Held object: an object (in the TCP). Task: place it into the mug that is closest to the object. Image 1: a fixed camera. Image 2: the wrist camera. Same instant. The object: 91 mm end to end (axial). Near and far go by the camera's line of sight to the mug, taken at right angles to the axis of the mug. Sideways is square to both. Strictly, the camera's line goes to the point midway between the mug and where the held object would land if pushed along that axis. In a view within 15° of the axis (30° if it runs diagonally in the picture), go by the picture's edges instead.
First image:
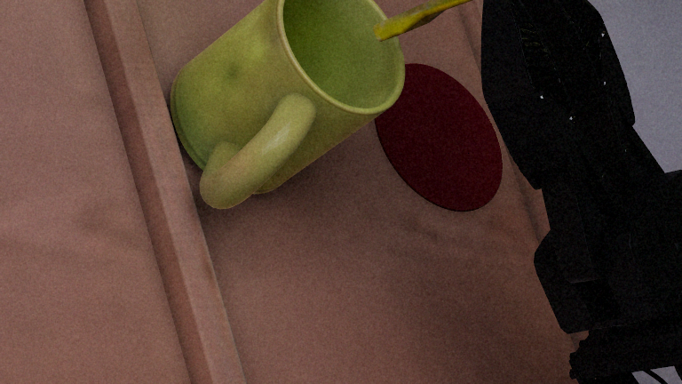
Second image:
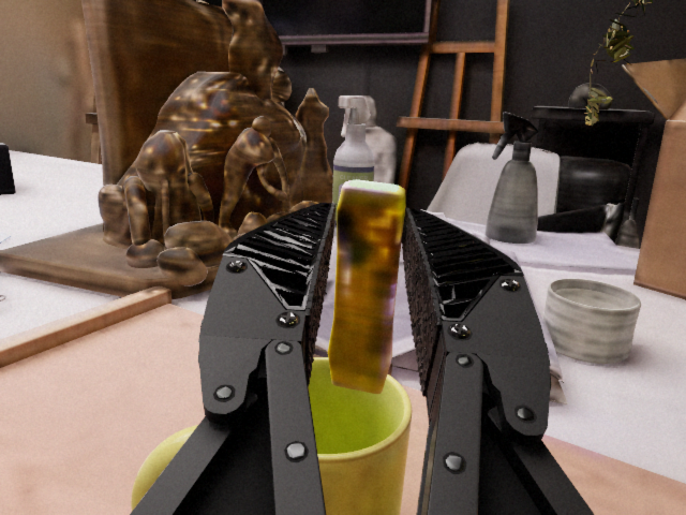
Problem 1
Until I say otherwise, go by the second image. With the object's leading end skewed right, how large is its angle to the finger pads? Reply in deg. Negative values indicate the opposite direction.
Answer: 1
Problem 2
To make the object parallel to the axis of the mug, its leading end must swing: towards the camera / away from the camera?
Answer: towards
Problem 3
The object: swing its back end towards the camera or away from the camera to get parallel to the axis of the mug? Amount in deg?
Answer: away, 12°
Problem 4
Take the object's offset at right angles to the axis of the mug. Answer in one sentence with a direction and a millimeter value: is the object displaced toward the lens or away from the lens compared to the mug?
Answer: It is displaced 9 mm toward the lens.
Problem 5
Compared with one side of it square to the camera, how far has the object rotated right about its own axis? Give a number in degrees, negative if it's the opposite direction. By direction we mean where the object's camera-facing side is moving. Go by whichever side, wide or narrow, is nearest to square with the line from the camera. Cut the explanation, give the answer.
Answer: -9
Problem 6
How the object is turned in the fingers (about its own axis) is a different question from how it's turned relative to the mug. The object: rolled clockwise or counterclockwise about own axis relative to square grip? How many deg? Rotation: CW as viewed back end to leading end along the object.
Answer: clockwise, 11°
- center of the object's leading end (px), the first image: (386,29)
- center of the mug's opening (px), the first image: (343,40)
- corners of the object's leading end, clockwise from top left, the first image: (369,26), (395,16), (401,33), (376,43)
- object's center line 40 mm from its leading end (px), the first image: (448,5)
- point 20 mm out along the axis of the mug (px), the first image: (369,21)
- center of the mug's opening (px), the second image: (325,398)
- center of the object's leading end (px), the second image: (357,384)
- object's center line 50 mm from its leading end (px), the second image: (364,289)
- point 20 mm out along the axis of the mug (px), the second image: (327,360)
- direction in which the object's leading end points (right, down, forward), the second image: [-0.04, 0.86, 0.51]
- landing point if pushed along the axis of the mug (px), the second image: (356,411)
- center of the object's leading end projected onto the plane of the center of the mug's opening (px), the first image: (368,43)
